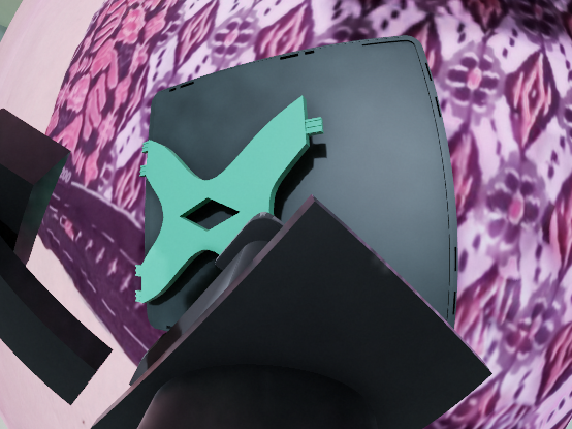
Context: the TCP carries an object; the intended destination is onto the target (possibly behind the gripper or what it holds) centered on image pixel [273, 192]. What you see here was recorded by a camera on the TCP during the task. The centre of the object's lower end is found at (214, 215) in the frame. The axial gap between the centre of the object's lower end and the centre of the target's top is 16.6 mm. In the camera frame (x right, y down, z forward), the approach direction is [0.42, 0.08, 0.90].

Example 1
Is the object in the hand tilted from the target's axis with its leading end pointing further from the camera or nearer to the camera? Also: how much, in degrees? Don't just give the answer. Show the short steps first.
If it were straight, the object would be seen about 32° from end-on
It's seen about 38° from end-on
Its rear end leans 38 - 32 = 6° further from the camera, so its leading end points nearer to the camera
Answer: Nearer, 6°

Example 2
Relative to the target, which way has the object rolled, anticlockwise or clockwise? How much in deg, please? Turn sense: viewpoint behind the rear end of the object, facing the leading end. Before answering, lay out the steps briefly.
Across its leading end, its midline runs from (213, 316) to (216, 122)
Matched to the target, that would run from (213, 316) to (216, 122)
So it's rolled about 0°
Answer: 0°

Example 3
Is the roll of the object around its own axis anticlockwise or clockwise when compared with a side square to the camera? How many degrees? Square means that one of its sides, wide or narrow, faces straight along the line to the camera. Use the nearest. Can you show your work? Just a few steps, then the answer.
Across its leading end, its midline runs from (213, 316) to (216, 122)
Square to the camera, that would run from (198, 311) to (232, 119)
So it's rolled about 11° anticlockwise
Answer: Anticlockwise, 11°

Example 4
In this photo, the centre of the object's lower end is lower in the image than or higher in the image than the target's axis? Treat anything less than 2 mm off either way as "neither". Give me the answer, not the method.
Lower

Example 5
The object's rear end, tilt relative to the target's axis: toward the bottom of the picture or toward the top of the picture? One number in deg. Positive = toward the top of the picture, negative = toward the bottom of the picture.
+1

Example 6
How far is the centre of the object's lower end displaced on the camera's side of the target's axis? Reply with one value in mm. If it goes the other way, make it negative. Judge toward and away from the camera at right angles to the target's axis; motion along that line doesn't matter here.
-28.5

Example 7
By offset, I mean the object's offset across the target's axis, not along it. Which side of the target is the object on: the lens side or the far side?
the far side

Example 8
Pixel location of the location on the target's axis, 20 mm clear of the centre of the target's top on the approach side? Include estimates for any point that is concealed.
(261, 187)

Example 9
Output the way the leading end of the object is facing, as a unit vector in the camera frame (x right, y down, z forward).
[0.52, 0.12, 0.85]

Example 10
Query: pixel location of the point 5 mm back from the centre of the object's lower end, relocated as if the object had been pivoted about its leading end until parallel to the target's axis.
(209, 214)

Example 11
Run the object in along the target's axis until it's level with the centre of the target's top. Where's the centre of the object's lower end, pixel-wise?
(226, 217)

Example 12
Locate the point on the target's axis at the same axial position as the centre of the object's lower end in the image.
(264, 188)

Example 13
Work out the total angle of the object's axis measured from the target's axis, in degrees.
6°
